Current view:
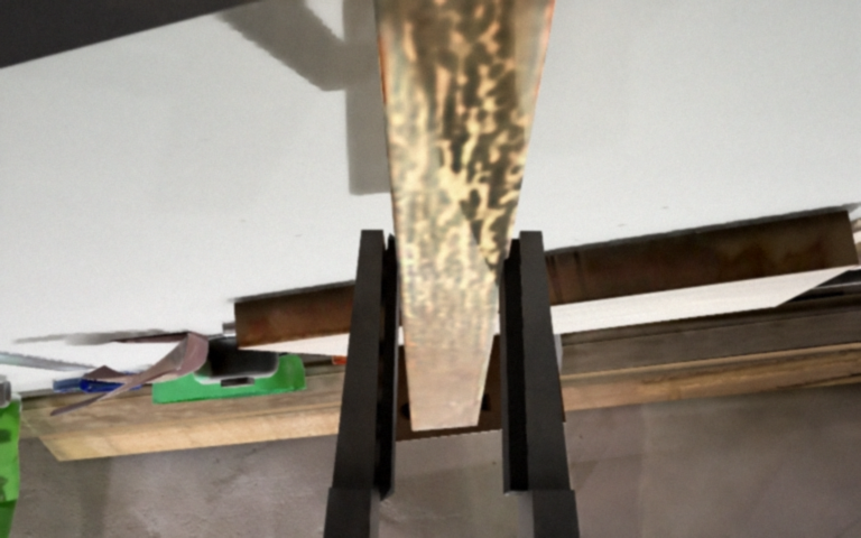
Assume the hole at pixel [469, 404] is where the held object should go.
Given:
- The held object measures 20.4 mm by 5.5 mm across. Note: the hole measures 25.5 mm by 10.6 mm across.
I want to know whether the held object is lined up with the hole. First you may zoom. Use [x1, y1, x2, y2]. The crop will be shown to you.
[310, 308, 540, 538]
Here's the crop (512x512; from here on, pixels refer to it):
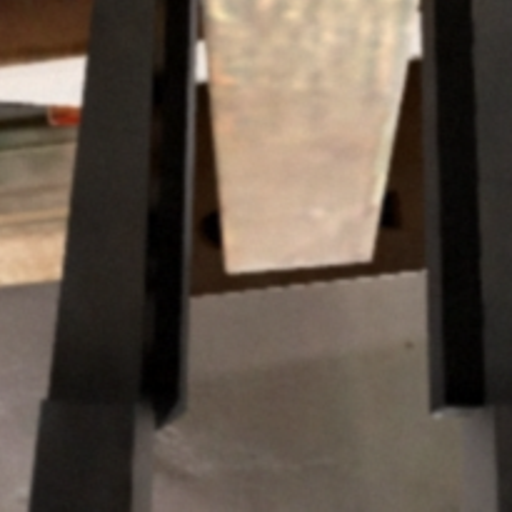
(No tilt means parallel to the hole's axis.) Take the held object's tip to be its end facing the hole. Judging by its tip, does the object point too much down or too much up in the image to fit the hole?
down
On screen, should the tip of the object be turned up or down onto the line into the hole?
up
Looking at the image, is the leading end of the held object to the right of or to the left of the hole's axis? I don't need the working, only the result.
left
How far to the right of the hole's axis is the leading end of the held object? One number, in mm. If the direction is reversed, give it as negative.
-17.5
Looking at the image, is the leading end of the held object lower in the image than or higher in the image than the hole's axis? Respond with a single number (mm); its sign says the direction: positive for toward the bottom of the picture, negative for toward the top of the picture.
+1.8
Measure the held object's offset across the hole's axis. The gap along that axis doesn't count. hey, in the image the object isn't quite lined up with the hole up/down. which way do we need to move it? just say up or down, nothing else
up
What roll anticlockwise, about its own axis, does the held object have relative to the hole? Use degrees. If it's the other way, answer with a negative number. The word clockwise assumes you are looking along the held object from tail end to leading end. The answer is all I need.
-1
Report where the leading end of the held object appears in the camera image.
x=296, y=249
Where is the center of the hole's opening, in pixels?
x=354, y=214
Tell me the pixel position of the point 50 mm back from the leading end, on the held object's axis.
x=302, y=116
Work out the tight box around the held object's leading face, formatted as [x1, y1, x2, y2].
[222, 223, 372, 274]
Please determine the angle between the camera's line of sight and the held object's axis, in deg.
17°
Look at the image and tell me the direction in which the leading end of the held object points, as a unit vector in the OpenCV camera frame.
[0.00, 0.48, 0.88]
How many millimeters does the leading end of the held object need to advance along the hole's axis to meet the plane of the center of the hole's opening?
Hard to tell from nearly end-on: roughly 207 to 253 mm. A look from the side would settle it.
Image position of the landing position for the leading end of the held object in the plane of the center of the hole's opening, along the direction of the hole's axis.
x=291, y=221
